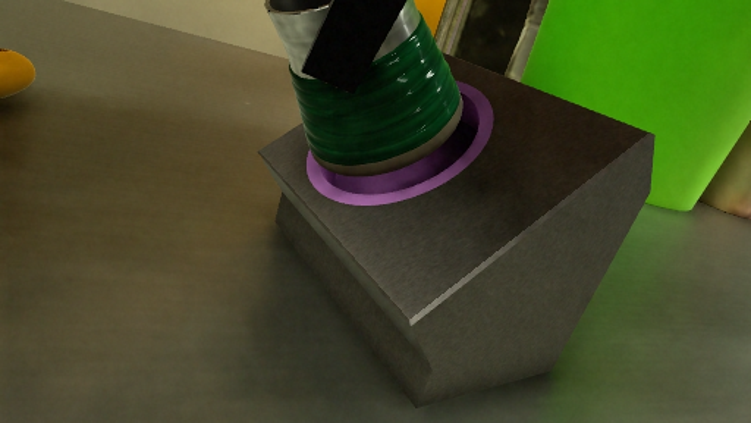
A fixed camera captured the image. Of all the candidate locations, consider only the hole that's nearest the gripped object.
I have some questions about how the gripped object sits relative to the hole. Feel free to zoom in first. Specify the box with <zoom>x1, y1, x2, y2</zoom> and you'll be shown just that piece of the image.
<zoom>270, 0, 560, 290</zoom>
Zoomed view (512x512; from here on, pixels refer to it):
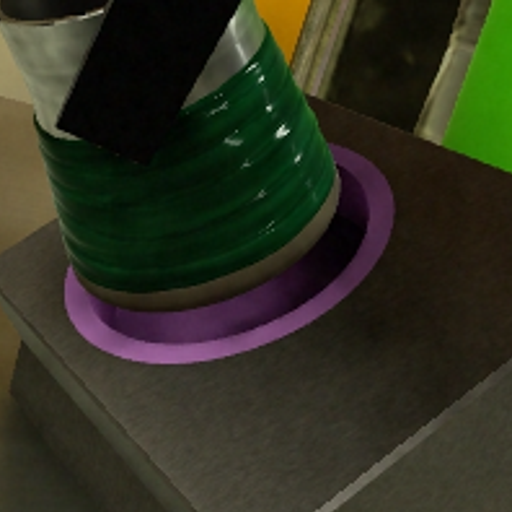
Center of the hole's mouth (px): (221, 238)
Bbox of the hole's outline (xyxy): [85, 151, 369, 343]
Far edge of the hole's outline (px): (194, 168)
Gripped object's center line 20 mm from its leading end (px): (172, 133)
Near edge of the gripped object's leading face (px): (232, 300)
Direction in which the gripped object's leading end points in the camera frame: [0.30, 0.68, 0.67]
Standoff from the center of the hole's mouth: 3 mm
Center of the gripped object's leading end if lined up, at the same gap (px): (217, 228)
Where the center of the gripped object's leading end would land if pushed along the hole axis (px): (206, 227)
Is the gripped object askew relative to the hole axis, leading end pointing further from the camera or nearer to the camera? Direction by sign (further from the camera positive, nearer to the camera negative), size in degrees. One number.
0
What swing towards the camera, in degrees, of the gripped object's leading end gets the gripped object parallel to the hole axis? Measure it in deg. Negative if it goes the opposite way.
0
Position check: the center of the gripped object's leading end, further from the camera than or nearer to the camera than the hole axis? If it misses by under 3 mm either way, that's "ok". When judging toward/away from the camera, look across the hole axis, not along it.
Further
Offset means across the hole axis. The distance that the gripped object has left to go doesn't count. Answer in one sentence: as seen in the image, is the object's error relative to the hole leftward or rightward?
Its error is leftward.
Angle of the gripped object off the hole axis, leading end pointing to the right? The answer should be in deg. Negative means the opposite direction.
-1
